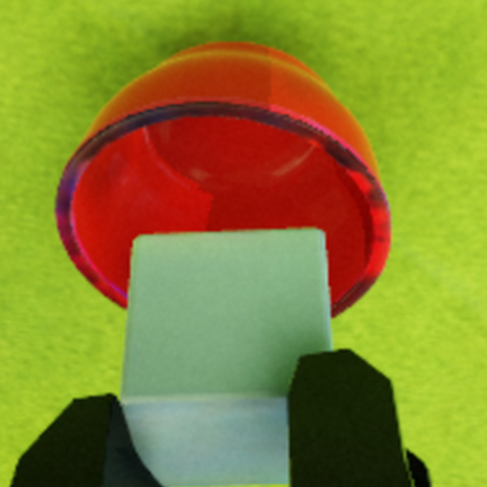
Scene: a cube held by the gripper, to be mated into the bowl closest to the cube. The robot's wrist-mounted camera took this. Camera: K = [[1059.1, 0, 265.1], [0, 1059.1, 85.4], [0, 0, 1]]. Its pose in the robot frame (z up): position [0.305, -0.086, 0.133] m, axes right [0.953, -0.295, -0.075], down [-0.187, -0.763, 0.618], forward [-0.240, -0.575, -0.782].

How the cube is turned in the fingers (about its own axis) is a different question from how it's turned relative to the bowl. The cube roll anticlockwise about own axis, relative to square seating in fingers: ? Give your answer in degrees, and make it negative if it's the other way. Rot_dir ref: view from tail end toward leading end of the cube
-14

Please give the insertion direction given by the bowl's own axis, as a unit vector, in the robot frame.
[0.00, 0.00, -1.00]

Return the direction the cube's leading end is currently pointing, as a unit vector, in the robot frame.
[-0.05, 0.15, -0.99]

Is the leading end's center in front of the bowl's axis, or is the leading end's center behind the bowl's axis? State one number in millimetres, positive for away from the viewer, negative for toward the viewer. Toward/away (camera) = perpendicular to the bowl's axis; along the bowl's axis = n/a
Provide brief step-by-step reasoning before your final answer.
Leading end at (234, 279), bowl at (222, 234)
Gap along the axis ≈ 7.8 mm
Pushed straight in, it lands at (239, 237)
Its miss has a component of 0.7 px away from the viewer
Scale that way ≈ 4.94 px/mm
Offset = 0.7 / 4.94 = 0.1 mm
=> 0.1

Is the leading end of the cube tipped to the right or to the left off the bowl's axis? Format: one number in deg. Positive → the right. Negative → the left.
-6

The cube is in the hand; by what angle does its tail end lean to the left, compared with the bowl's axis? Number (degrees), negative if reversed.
-6

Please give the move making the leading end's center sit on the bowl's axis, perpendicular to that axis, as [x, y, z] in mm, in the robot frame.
[-2.2, 1.1, 0.0]

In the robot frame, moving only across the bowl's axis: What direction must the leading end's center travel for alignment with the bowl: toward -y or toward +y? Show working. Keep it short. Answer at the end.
Move to the right ≈ -2.5 mm, along [0.91, -0.40, 0.00]
Move away from the viewer ≈ -0.1 mm, along [-0.40, -0.91, 0.00]
y: -2.5 × -0.4 + -0.1 × -0.91 = 1.1 mm
=> +y

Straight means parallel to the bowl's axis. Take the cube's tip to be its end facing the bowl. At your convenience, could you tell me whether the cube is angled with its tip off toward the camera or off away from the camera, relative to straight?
Toward

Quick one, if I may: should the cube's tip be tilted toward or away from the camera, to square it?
Away

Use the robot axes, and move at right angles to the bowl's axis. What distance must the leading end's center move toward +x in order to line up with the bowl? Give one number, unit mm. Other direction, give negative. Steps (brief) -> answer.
Move to the right ≈ -2.5 mm, along [0.91, -0.40, 0.00]
Move away from the viewer ≈ -0.1 mm, along [-0.40, -0.91, 0.00]
x: -2.5 × 0.91 + -0.1 × -0.4 = -2.2 mm
=> -2.2

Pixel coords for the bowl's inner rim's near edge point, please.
(237, 119)

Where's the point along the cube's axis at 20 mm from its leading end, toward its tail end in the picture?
(233, 419)

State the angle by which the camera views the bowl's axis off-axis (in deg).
47°

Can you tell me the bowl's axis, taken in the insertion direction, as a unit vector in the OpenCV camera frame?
[0.08, -0.62, 0.78]

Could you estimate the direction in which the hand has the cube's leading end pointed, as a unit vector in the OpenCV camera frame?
[-0.02, -0.72, 0.69]

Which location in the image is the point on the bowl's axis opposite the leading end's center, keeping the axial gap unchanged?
(215, 276)
